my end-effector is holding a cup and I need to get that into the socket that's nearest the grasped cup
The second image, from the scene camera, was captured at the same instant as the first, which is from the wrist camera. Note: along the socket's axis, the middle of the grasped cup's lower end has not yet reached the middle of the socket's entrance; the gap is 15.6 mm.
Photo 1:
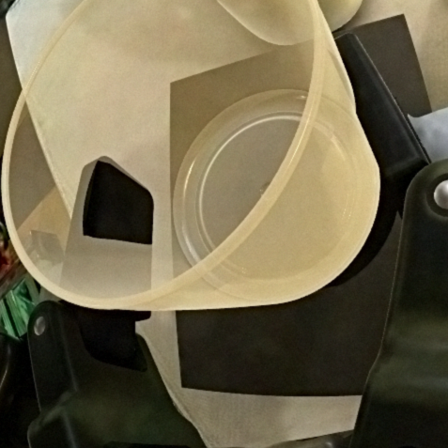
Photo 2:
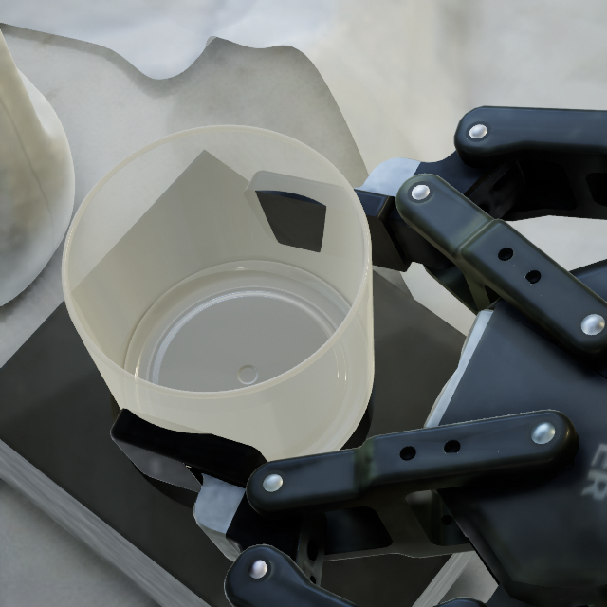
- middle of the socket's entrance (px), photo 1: (292, 189)
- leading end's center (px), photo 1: (271, 192)
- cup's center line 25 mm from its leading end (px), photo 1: (225, 163)
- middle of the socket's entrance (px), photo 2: (242, 390)
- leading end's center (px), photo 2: (248, 377)
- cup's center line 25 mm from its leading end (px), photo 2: (235, 330)
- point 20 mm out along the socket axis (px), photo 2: (240, 359)
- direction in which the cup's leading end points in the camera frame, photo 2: [0.09, 0.46, 0.88]
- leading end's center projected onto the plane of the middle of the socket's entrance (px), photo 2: (249, 401)
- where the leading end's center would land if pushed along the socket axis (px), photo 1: (290, 200)
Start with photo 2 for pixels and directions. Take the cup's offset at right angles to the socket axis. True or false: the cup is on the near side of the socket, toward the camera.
True
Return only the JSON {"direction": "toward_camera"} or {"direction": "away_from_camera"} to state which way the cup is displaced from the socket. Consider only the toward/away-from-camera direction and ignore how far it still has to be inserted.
{"direction": "toward_camera"}
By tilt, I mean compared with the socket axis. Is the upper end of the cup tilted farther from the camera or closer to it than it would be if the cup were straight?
farther
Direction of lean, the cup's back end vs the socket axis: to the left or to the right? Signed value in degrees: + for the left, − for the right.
5
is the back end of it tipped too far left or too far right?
left
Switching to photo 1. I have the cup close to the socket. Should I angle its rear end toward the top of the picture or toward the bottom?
Bottom
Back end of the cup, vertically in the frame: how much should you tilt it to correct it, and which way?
6°, down
